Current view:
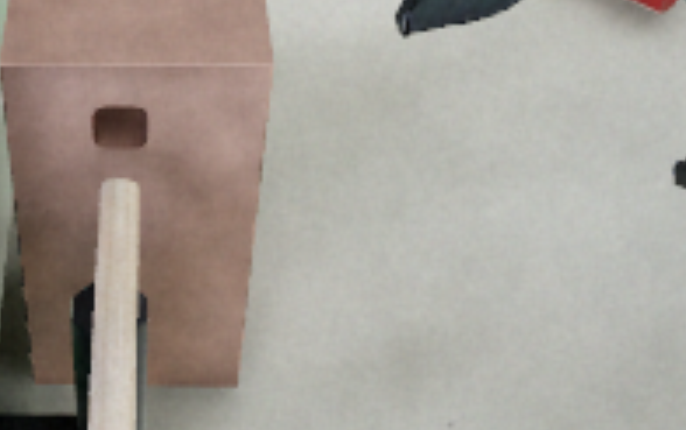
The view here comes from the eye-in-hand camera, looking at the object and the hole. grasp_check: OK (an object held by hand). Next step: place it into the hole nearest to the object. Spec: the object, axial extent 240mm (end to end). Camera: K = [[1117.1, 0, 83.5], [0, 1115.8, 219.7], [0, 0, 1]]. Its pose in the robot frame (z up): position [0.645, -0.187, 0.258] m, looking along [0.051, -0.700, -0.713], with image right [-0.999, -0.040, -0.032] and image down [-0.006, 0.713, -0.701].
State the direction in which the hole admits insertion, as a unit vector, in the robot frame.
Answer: [0.00, -1.00, 0.00]
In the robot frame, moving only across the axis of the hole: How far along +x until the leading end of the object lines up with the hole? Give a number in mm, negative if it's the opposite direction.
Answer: 0.4
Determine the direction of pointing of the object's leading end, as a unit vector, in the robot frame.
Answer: [0.00, -1.00, -0.10]
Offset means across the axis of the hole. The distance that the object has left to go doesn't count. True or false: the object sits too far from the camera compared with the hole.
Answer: False
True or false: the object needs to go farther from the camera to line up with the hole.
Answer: True
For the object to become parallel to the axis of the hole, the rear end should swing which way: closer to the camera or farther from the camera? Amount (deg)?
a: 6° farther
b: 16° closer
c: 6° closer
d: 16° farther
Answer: a
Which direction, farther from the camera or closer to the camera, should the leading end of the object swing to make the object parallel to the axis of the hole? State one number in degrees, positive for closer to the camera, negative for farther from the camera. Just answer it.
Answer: 6
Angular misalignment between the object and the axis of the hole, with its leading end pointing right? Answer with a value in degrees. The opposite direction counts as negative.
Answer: 0
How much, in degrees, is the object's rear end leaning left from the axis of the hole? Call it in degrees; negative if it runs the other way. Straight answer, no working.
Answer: 0
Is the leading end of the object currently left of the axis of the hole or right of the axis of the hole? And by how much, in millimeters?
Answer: Right, 0.3 mm
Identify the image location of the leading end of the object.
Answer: (120, 192)
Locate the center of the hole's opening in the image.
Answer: (120, 127)
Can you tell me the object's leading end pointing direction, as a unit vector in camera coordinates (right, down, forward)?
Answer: [0.05, -0.64, 0.77]
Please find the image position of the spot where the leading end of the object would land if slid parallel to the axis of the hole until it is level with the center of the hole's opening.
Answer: (121, 122)
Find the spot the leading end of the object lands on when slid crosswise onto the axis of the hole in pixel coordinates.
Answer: (118, 198)
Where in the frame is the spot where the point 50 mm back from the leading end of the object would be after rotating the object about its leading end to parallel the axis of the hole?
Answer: (114, 393)
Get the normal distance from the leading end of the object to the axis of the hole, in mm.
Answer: 1.7 mm
